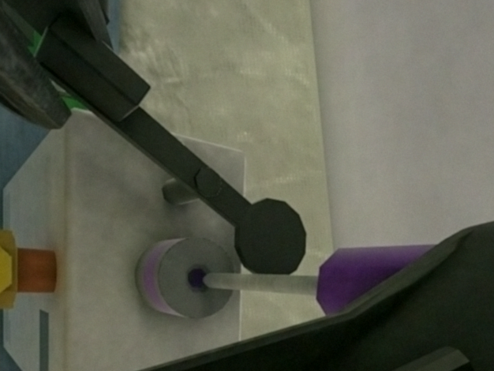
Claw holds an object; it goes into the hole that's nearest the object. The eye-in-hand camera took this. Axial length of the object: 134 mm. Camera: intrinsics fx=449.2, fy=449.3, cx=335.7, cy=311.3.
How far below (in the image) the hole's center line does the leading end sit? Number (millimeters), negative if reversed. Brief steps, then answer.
Leading end at (206, 280), hole at (199, 278)
Gap along the axis ≈ 0.9 mm
Pushed straight in, it lands at (205, 279)
Its miss has a component of 1.3 px down in the image
Scale that way ≈ 2.89 px/mm
Offset = 1.3 / 2.89 = 0.4 mm
Final answer: 0.4

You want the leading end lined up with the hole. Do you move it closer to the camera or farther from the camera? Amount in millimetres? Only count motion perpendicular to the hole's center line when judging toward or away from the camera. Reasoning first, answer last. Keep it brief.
Leading end at (206, 280), hole at (199, 278)
Gap along the axis ≈ 0.9 mm
Pushed straight in, it lands at (205, 279)
Its miss has a component of 6.1 px farther from the camera
Scale that way ≈ 2.73 px/mm
Offset = 6.1 / 2.73 = 2.2 mm
Final answer: Closer, 2.2 mm

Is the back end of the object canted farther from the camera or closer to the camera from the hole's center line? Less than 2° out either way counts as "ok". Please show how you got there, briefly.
Leading end at (206, 280)
50 mm back along its center line: (291, 284)
If it were straight, that would be at (289, 284)
The difference has a component of 1.8 px farther from the camera
At about 3.1 px/mm, that's 1.8 / 3.1 = 0.6 mm
Its back end leans asin(0.6 / 50) = 1° that way, so its leading end points closer to the camera
Final answer: ok

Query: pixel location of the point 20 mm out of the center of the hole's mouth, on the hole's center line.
(226, 279)

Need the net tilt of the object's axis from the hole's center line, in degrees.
1°
